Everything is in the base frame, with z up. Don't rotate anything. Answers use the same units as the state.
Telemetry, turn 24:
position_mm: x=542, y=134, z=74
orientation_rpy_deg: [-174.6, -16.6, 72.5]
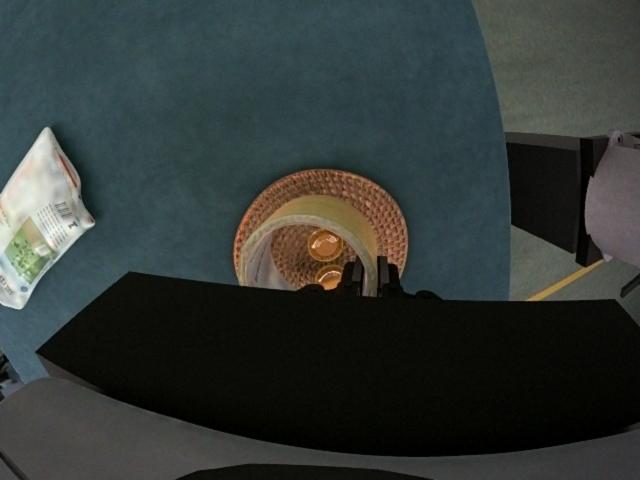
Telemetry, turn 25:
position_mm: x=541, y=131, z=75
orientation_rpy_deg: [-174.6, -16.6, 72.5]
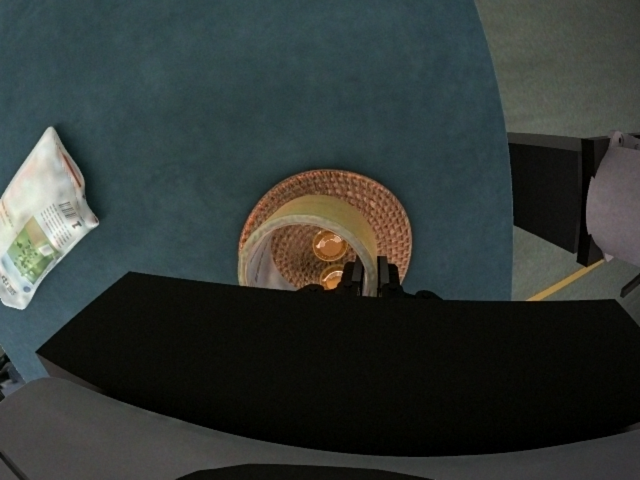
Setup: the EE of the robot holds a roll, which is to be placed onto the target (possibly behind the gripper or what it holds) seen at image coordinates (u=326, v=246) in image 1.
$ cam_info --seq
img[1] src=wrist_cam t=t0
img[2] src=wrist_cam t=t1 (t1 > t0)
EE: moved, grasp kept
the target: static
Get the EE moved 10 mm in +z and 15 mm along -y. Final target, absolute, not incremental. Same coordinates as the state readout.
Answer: x=541, y=116, z=85

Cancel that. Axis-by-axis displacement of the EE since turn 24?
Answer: x=-1, y=-3, z=1
